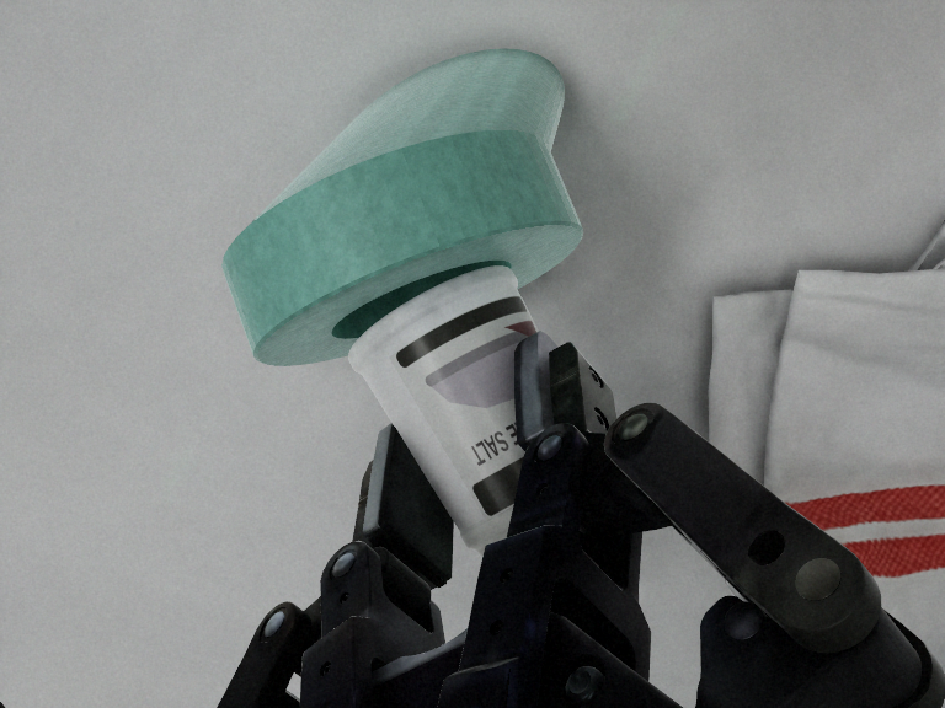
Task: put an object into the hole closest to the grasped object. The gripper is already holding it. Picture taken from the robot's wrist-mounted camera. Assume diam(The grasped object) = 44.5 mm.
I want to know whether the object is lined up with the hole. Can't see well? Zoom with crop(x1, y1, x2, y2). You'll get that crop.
crop(240, 160, 580, 500)
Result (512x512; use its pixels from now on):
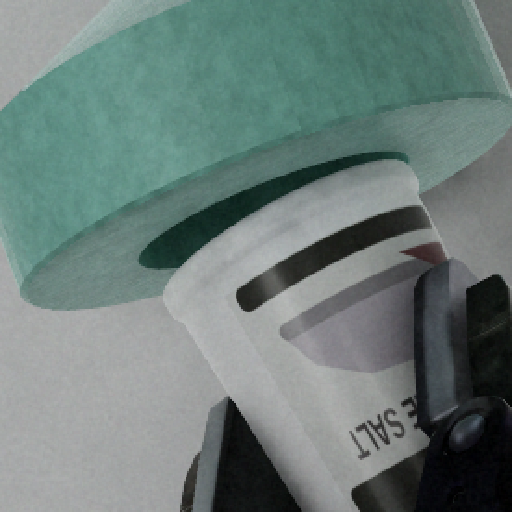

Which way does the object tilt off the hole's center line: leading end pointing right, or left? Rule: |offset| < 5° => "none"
left

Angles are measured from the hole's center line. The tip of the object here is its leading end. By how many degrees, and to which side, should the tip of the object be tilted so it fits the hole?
7° to the right

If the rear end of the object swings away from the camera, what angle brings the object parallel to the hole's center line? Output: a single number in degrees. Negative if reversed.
+1

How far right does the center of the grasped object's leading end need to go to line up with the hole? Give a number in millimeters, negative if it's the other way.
0

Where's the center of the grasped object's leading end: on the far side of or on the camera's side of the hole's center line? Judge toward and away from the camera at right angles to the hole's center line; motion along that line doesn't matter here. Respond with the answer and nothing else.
far side
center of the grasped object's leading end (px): (285, 229)
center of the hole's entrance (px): (275, 212)
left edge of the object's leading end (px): (160, 296)
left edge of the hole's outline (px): (139, 265)
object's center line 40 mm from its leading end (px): (408, 453)
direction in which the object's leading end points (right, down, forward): [-0.48, -0.87, 0.14]
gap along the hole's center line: 2 mm
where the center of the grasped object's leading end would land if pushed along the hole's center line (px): (279, 215)
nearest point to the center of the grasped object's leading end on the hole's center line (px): (281, 226)
